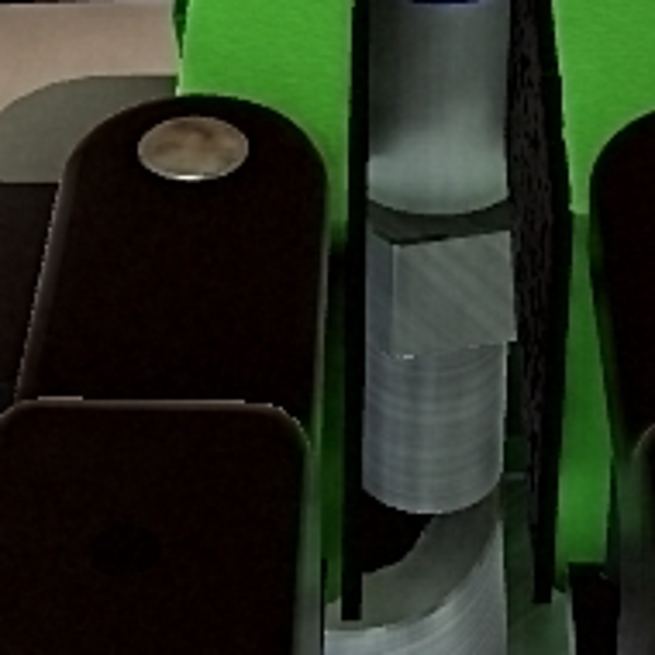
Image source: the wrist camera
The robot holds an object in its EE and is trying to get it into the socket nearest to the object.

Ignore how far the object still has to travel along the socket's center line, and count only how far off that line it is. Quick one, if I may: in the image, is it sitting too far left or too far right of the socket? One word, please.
right
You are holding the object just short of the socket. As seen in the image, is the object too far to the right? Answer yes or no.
Yes
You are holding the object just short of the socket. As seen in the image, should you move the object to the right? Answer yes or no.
No
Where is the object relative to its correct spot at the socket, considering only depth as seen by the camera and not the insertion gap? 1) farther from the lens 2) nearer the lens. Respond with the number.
2
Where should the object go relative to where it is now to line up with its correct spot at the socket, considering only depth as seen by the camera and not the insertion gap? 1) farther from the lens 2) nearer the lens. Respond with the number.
1
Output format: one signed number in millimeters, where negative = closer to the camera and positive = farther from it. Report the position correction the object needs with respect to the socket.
1
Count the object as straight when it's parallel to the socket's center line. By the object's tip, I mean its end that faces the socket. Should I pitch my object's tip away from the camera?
Yes.
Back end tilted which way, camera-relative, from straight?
Away from the camera.
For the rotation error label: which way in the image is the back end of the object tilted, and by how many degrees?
Right, 5°
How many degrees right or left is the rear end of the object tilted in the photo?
5° right.
